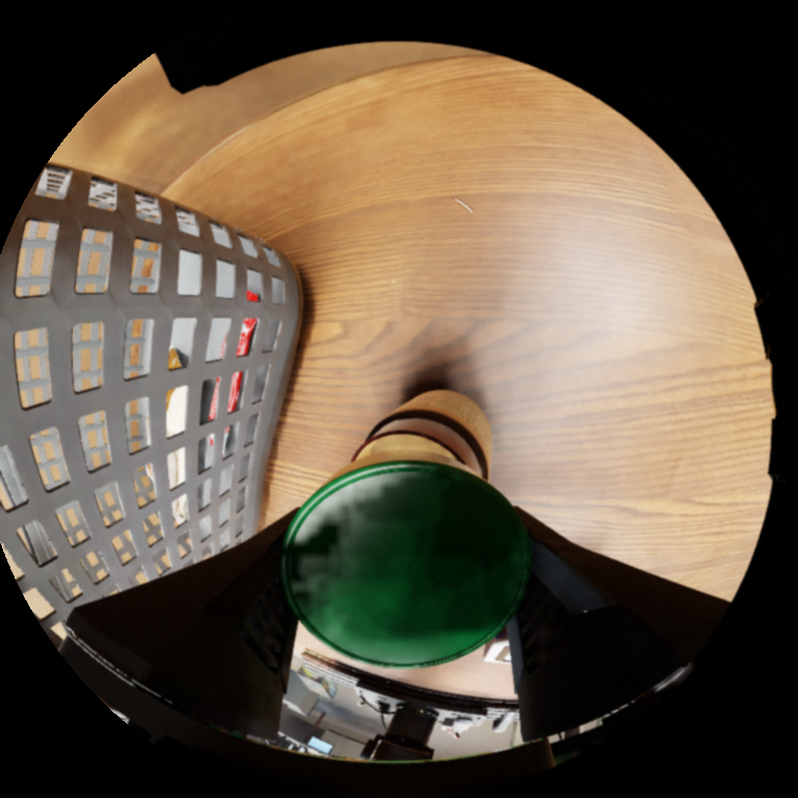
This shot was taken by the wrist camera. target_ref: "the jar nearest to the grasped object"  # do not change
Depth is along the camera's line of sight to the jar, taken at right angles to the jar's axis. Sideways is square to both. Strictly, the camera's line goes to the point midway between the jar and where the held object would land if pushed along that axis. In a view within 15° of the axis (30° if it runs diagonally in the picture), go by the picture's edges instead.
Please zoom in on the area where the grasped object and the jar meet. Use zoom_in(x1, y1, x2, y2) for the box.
zoom_in(220, 280, 630, 690)
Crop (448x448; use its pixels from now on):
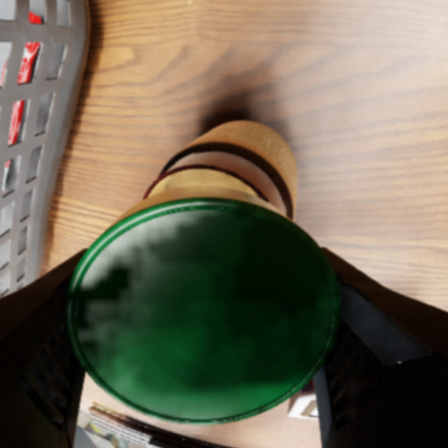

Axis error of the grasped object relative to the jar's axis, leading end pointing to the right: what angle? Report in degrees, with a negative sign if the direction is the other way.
-11

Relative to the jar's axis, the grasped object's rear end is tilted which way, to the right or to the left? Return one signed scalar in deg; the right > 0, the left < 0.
11

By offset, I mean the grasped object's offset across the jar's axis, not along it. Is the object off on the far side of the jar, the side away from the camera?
No

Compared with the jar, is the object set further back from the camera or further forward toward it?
Further forward

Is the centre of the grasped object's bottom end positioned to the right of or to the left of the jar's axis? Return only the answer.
Right

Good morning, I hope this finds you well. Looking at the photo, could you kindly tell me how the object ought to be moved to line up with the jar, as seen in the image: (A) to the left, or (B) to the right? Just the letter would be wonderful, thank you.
A

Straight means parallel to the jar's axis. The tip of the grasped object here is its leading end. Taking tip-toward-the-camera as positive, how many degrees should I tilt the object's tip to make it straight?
22 degrees

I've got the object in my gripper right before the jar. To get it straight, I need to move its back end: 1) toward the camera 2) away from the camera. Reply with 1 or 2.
2
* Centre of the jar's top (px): [205, 235]
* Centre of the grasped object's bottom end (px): [202, 299]
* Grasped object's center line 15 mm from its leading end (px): [204, 324]
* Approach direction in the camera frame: [0.33, -0.19, 0.93]
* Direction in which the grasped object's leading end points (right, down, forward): [-0.01, 0.07, 1.00]
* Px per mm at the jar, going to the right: 2.5
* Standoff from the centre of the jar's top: 37.6 mm
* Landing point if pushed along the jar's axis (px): [232, 237]
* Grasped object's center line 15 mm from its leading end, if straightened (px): [183, 334]
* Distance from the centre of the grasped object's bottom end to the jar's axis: 10.9 mm
